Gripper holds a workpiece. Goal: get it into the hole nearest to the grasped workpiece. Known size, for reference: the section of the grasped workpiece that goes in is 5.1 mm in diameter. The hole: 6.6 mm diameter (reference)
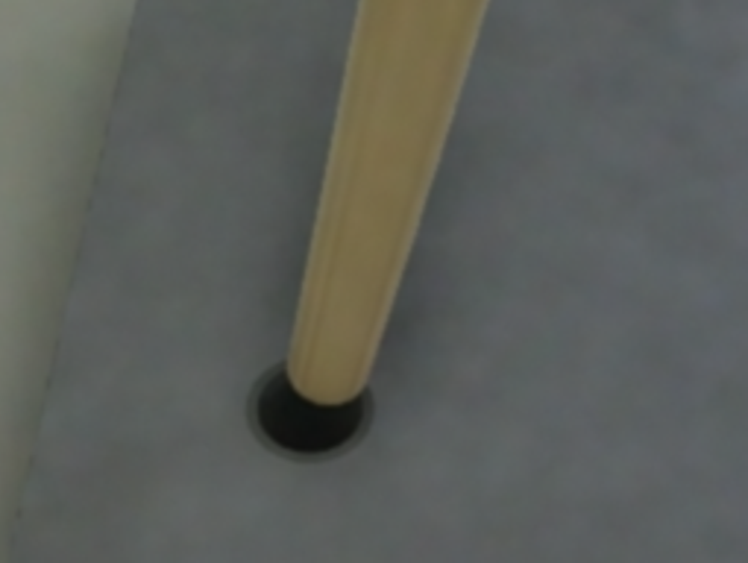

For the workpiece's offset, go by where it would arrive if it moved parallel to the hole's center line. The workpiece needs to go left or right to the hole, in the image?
Left

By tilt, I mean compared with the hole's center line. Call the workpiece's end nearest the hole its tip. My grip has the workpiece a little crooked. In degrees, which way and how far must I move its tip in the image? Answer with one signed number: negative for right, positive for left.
-6.4°

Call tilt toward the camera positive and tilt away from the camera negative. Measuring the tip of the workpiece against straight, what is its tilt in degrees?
-8.2°

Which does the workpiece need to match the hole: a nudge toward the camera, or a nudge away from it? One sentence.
It needs a nudge toward the camera.

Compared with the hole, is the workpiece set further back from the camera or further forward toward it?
Further back

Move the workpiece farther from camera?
No
